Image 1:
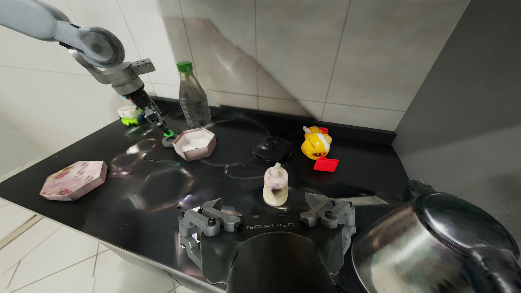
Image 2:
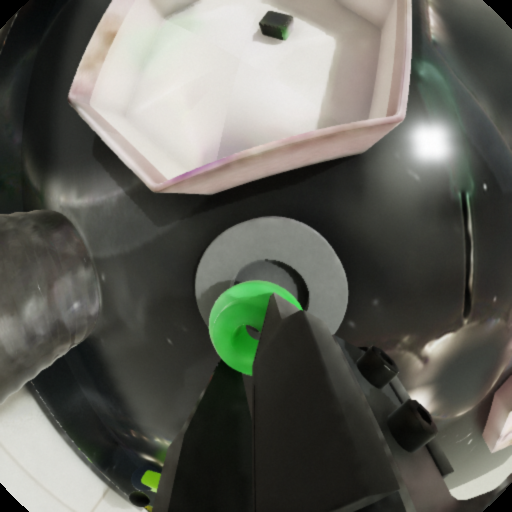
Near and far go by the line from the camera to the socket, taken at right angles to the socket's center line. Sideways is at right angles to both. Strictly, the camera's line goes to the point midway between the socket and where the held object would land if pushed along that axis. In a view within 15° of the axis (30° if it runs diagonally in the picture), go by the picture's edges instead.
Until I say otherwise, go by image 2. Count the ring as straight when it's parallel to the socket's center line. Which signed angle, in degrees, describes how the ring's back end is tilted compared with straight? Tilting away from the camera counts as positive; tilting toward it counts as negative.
-7°

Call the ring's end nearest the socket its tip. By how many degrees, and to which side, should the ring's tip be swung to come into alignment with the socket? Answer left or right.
9 degrees, left

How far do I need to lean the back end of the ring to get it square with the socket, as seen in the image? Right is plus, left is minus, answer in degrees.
9°
